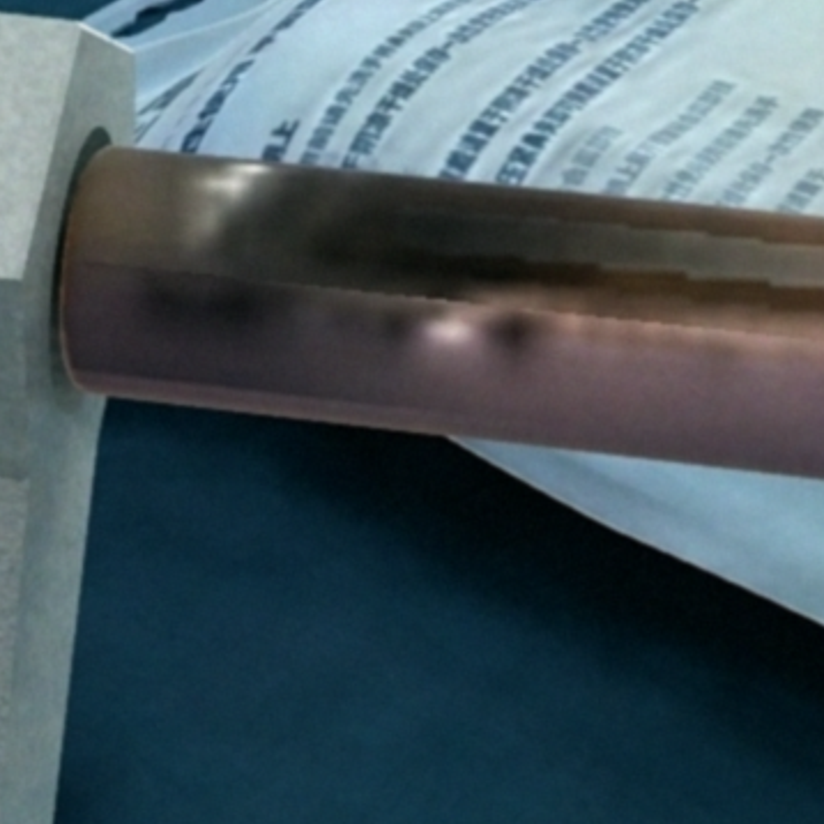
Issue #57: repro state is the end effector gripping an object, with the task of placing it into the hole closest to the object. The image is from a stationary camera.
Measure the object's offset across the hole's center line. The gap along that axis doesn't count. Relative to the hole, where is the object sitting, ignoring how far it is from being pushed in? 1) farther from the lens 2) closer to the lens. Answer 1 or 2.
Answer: 2
